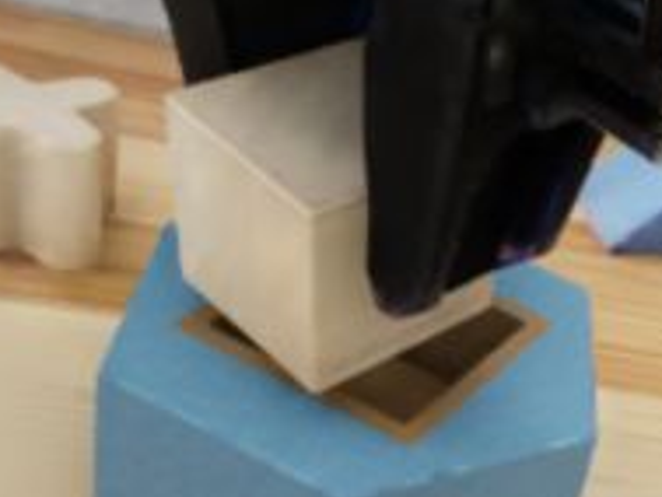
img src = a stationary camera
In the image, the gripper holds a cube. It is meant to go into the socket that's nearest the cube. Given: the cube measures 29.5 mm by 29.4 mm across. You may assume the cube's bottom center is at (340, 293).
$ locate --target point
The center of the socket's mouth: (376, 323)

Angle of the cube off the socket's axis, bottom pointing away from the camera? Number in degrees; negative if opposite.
6
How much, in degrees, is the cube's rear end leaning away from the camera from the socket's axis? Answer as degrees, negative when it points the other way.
-6
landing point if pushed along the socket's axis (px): (337, 319)
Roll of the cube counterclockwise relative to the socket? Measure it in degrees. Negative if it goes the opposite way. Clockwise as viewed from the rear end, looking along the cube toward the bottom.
-17
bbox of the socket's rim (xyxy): [205, 238, 527, 425]
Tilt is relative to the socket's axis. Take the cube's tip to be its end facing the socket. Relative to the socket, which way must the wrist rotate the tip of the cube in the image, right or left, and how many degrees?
Left, 6 degrees
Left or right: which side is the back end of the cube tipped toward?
Left
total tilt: 8 degrees
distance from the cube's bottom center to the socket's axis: 5.4 mm
